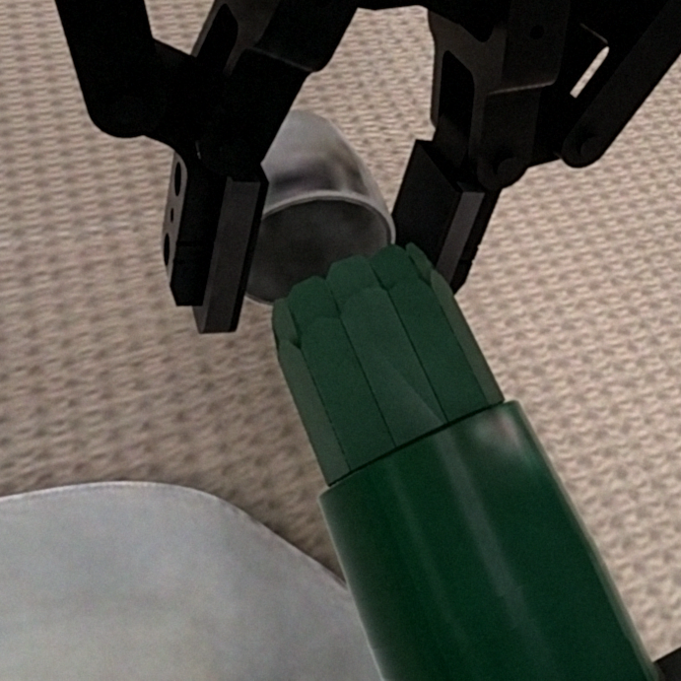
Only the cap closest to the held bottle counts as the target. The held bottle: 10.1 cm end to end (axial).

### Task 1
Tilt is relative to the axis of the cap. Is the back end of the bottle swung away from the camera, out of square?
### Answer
Yes
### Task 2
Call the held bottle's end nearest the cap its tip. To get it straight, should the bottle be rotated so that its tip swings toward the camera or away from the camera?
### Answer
Away from the camera
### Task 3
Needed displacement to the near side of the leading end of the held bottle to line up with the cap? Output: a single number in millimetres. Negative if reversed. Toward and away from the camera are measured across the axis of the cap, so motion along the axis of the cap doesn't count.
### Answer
-20.2
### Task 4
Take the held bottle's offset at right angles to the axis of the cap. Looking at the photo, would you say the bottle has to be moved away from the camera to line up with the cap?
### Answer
Yes
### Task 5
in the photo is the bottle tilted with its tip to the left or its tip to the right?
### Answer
left
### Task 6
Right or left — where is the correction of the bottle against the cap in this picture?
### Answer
Left
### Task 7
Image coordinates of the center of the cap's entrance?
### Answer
(311, 254)
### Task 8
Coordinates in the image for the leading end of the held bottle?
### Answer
(345, 282)
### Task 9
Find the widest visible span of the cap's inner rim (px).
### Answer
158
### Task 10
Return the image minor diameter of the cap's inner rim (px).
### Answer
99
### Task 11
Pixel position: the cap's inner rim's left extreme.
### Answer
(234, 277)
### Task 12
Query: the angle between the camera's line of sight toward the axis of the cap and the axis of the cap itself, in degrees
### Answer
50.9
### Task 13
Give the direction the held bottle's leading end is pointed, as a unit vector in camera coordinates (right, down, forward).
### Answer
[-0.42, -0.84, 0.35]
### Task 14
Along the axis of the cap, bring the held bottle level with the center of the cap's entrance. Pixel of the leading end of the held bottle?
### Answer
(316, 187)
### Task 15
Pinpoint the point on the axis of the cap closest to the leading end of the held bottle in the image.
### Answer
(337, 348)
